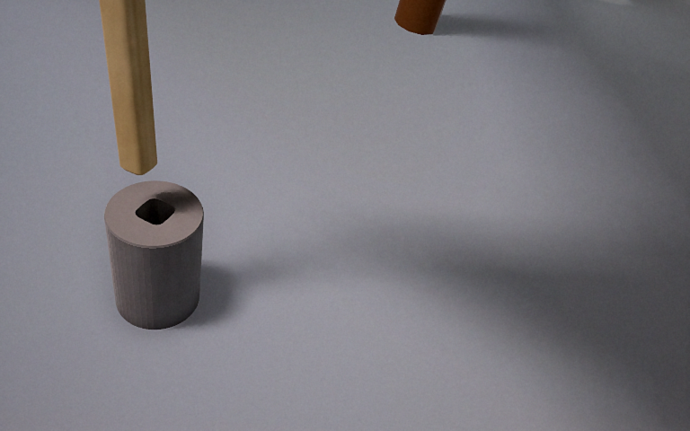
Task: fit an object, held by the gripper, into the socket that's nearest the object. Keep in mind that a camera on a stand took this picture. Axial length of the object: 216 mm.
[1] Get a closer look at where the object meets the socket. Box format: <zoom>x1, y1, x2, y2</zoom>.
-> <zoom>40, 40, 270, 270</zoom>
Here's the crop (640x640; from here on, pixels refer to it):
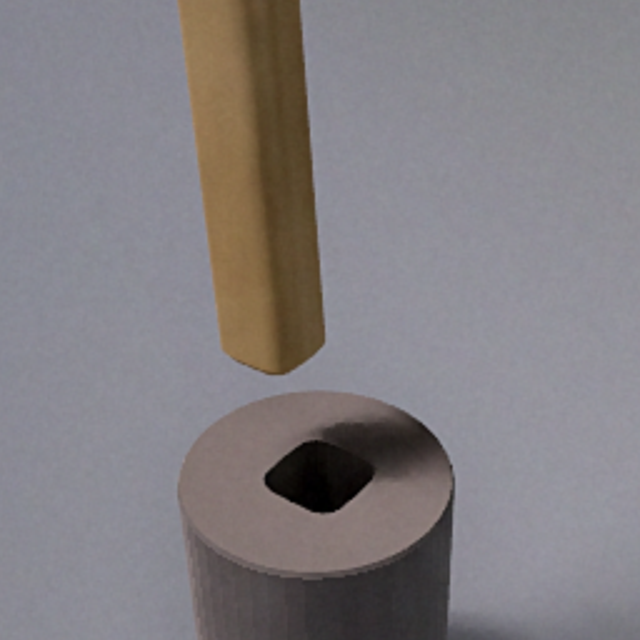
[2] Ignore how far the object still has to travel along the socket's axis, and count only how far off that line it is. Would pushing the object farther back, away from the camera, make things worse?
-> Yes
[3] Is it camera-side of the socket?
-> No.
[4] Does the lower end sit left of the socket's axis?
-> yes
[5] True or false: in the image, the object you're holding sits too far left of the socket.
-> True
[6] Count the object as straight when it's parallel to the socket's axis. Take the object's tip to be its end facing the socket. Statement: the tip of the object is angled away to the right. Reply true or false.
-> true
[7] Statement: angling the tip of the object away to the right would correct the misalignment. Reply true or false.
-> false
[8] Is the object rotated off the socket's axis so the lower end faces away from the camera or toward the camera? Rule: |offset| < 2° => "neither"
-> toward
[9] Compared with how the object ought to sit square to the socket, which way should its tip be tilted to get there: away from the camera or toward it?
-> Away from the camera
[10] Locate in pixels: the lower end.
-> [274, 352]
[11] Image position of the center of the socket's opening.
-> [319, 476]
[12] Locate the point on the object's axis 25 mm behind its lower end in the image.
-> [247, 76]
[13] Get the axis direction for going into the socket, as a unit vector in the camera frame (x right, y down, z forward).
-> [-0.22, 0.70, 0.68]
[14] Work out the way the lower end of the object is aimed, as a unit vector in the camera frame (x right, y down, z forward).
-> [-0.16, 0.76, 0.63]
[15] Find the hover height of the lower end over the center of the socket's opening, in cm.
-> 1.2 cm
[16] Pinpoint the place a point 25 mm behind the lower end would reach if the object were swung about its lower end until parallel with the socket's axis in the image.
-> [258, 92]
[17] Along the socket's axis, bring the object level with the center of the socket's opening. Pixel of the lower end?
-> [281, 456]
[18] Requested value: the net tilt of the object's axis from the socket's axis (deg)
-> 5.6°
